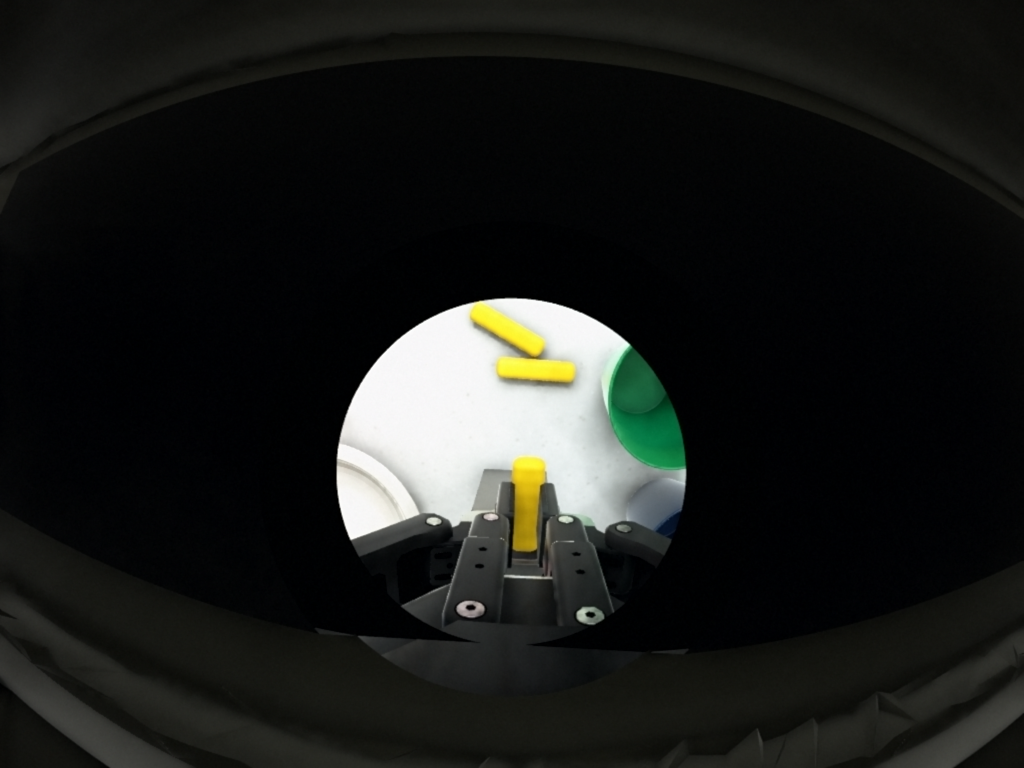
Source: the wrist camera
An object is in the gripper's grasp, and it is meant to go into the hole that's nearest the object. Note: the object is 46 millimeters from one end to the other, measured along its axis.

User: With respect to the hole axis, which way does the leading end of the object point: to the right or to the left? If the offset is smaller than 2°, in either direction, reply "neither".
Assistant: neither

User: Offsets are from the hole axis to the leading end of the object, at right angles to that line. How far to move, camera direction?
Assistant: 1.6 mm away from the camera.

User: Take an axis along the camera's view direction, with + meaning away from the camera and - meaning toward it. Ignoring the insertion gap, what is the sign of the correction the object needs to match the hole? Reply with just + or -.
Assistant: +

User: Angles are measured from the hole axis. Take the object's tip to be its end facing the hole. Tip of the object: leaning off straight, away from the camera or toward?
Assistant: Away
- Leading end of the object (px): [523, 548]
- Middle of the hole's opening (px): [524, 553]
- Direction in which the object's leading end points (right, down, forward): [-0.05, 0.96, 0.27]
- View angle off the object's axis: 53.4°
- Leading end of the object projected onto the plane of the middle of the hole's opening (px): [523, 554]
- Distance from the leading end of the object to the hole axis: 1.7 mm
